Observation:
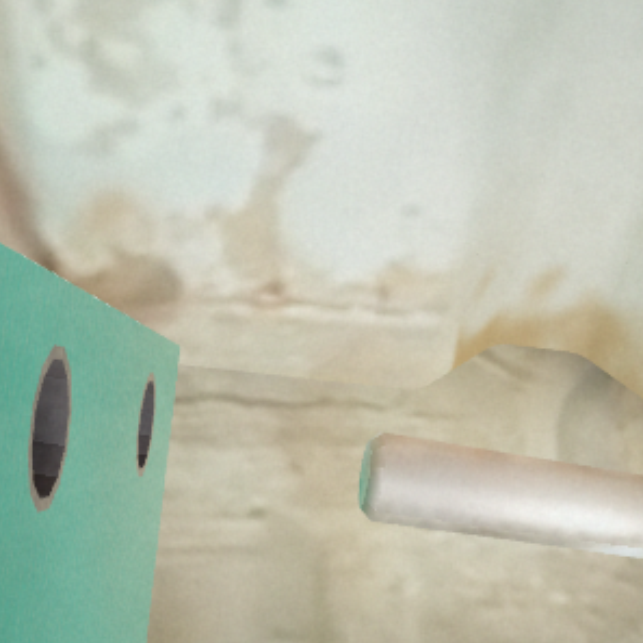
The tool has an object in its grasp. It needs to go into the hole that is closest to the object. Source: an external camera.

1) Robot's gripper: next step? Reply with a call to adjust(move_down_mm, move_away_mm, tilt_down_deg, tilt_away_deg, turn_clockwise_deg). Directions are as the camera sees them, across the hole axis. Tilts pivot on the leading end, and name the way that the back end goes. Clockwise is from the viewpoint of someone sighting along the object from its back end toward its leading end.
adjust(0.2, -7.2, 0, -4, 0)
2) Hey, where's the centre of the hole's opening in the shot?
[51, 429]
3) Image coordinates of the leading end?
[364, 474]
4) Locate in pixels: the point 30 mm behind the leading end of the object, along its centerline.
[614, 512]
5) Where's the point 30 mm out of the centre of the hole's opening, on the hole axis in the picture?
[365, 477]
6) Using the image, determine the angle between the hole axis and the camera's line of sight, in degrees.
78°
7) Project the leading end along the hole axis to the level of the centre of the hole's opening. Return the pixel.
[68, 429]
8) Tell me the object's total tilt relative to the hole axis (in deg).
4°
